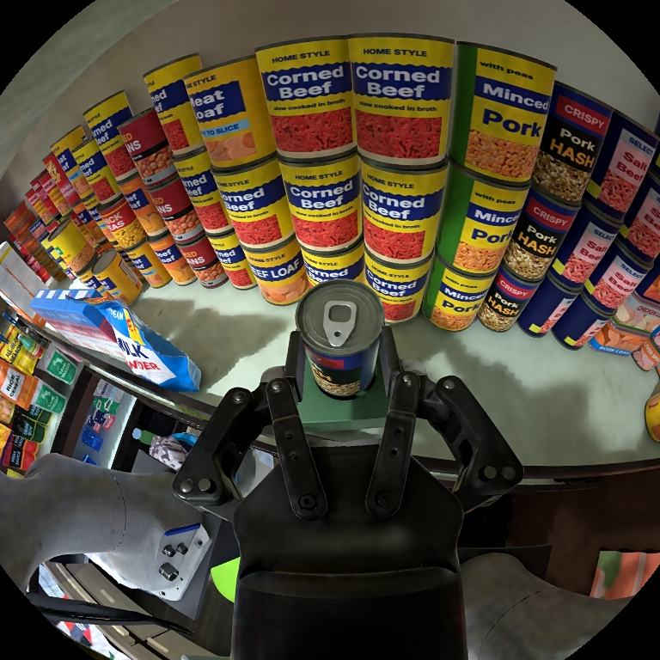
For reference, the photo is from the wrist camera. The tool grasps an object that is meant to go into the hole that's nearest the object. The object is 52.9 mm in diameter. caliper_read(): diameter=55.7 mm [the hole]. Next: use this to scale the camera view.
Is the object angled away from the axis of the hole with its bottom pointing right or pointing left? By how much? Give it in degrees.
3° left

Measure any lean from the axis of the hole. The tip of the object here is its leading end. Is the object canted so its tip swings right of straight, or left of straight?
Left

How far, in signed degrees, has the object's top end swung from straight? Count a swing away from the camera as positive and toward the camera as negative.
-3°
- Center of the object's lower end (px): x=343, y=366
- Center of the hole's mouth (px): x=345, y=369
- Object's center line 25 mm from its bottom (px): x=342, y=353
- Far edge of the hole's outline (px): x=339, y=342
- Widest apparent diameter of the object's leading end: 63 px
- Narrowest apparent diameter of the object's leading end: 57 px
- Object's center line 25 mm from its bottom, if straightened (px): x=340, y=352
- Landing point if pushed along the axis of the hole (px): x=344, y=369
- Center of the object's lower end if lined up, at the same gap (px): x=344, y=366
